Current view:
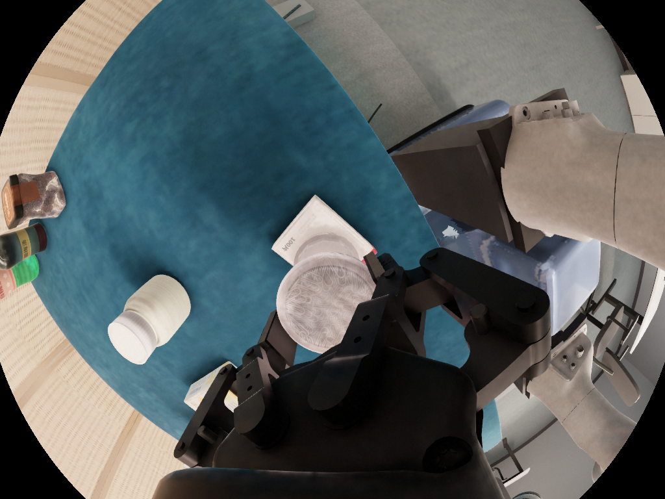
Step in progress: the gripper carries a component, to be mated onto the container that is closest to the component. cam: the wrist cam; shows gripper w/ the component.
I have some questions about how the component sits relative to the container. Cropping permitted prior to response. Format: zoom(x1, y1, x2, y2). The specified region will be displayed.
zoom(220, 140, 430, 350)
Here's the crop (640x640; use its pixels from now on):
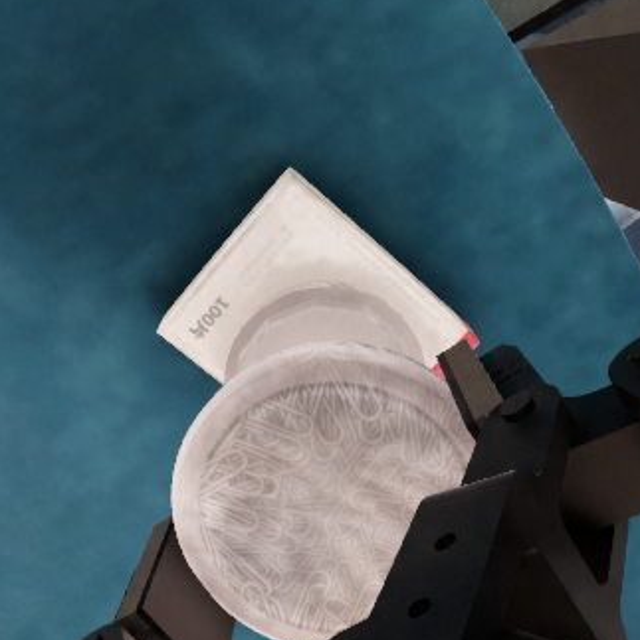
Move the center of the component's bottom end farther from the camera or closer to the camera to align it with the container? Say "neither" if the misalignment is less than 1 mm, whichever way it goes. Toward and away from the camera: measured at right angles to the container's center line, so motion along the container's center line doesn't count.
Farther
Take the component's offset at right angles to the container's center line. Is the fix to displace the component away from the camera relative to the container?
Yes
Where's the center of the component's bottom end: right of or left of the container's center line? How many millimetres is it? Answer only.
0.3 mm left
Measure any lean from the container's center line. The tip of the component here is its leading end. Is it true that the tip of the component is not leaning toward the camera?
Yes
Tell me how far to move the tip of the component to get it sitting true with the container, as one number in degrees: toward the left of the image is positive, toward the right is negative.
6°
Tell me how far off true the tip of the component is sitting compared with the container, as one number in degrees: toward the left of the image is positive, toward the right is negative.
-6°
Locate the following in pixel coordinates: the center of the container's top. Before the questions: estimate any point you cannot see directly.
(327, 396)
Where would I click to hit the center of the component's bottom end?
(338, 497)
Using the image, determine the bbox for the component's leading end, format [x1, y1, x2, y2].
[183, 340, 497, 629]
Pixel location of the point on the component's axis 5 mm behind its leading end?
(337, 507)
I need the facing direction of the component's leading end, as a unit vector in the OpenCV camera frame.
[0.05, -0.18, 0.98]
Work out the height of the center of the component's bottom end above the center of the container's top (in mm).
75.9
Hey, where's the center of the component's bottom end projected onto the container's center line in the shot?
(346, 542)
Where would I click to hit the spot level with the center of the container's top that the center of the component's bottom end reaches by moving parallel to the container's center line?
(322, 361)
